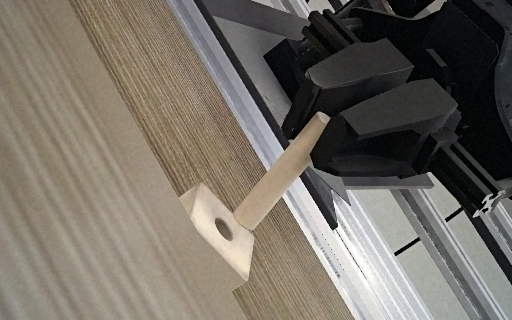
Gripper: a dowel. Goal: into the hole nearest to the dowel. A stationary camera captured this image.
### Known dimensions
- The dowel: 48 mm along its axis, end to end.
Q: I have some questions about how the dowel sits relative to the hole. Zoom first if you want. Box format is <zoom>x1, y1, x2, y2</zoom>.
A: <zoom>180, 130, 340, 290</zoom>
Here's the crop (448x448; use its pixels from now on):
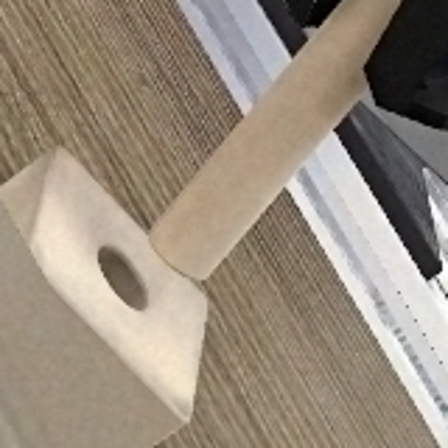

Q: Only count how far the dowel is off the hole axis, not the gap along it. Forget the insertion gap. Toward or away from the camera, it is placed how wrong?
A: Too much toward the camera

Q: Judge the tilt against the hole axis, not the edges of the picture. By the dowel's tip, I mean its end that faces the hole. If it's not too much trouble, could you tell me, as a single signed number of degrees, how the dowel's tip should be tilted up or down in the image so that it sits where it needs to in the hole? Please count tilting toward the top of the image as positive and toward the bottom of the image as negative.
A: +13°

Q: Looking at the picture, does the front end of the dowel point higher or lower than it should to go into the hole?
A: lower

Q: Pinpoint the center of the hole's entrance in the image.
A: (124, 277)

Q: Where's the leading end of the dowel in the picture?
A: (176, 256)

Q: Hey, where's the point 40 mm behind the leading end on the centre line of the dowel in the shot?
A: (376, 19)

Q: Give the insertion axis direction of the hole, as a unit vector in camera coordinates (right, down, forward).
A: [-0.75, 0.56, 0.36]

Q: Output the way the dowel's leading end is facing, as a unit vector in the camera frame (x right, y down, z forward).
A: [-0.61, 0.73, 0.32]

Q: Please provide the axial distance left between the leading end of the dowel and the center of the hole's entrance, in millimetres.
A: 8.1 mm

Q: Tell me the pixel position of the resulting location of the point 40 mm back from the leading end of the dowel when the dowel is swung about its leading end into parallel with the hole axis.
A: (425, 76)

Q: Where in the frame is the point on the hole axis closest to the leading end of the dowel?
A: (172, 242)
